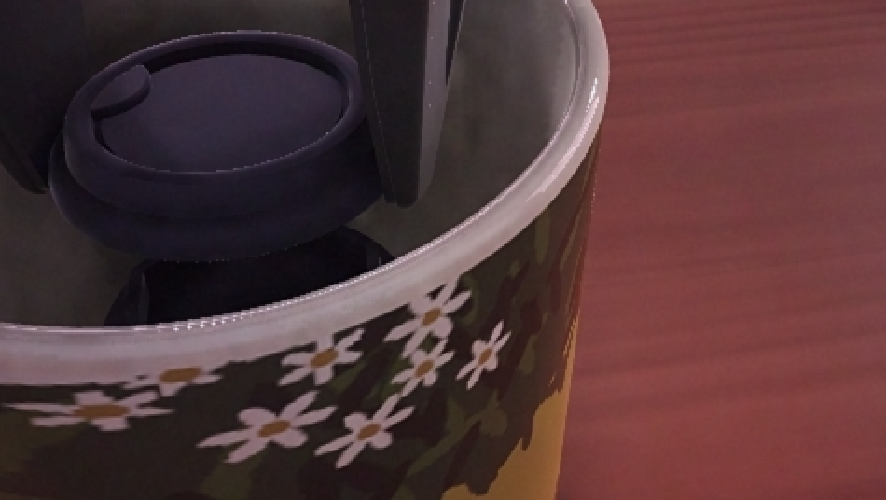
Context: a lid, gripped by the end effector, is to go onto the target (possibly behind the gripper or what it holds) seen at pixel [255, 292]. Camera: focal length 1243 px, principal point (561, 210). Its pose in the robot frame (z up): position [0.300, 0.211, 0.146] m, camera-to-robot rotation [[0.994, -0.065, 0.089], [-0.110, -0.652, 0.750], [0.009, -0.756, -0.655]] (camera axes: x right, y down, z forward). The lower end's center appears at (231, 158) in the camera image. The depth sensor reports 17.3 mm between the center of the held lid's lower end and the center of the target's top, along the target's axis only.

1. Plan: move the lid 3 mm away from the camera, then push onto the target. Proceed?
Not yet. That move goes the wrong way. Swing the lid's back end 5° towards the camera, pivoting on its lower end. Shift the lid 3 mm towards the camera. Then slide it straight on.
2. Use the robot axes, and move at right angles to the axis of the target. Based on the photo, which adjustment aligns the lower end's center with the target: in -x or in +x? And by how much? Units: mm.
0 mm
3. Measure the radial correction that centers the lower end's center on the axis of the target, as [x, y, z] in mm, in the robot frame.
[0.0, -2.6, 0.0]
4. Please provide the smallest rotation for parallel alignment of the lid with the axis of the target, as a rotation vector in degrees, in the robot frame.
[5, -1, 0]
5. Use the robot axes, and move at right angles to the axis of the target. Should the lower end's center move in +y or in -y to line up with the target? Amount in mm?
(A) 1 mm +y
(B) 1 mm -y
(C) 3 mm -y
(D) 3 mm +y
C
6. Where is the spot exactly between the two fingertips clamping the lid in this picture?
(241, 190)
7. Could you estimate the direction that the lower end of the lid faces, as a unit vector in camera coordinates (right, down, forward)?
[-0.01, 0.81, 0.58]
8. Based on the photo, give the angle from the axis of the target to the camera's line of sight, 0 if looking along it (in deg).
47
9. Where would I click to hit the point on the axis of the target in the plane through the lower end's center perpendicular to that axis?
(229, 173)
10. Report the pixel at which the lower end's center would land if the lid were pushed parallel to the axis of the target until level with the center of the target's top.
(256, 276)
